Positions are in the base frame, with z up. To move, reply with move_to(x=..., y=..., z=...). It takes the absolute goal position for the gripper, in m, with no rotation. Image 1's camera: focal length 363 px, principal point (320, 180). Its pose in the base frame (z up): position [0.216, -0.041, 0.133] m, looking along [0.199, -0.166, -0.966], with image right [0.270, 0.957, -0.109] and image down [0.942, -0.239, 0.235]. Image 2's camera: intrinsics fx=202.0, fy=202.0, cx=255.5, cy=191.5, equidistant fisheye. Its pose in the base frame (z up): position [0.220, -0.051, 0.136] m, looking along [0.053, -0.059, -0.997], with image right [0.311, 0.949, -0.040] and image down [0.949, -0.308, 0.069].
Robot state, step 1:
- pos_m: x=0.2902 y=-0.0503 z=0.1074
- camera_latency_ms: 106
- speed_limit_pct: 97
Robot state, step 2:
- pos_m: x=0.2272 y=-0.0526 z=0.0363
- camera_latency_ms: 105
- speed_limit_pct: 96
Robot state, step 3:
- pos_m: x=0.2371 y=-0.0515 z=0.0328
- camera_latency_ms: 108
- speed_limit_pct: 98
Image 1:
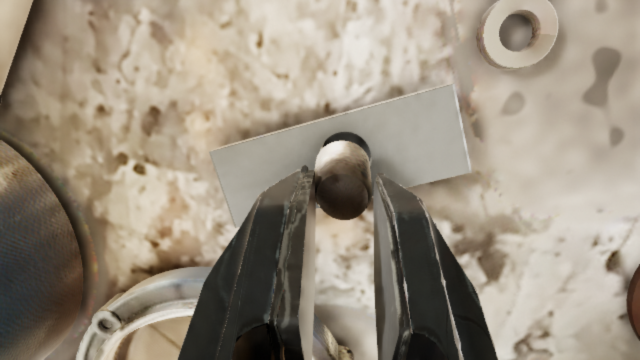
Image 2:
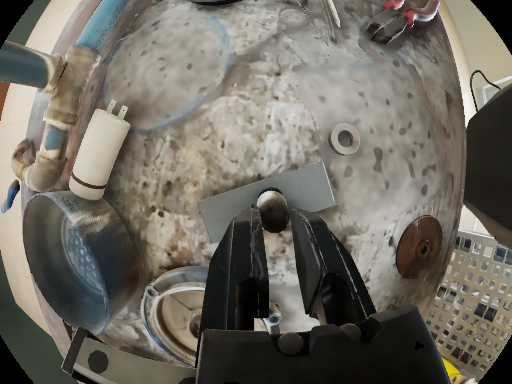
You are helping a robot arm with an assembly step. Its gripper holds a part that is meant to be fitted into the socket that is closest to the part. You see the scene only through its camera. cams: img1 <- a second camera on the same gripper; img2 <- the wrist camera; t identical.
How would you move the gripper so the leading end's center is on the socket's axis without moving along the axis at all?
move_to(x=0.2370, y=-0.0510, z=0.0328)
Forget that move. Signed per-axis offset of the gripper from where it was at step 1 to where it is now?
x=-0.0531 y=-0.0012 z=-0.0746
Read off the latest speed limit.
98%
